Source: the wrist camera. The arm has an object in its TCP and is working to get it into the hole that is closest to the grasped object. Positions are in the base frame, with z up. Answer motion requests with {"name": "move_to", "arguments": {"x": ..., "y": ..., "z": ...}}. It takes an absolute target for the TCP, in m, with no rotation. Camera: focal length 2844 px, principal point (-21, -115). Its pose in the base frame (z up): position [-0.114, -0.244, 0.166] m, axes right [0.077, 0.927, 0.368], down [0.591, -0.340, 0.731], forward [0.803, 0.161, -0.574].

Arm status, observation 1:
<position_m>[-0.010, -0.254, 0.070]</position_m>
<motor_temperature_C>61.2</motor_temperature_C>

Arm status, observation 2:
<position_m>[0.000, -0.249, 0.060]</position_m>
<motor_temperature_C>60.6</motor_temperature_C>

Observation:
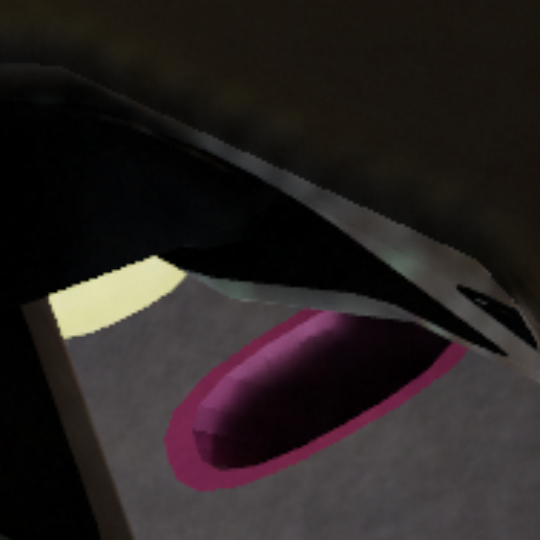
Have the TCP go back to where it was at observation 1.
{"name": "move_to", "arguments": {"x": -0.010, "y": -0.254, "z": 0.070}}
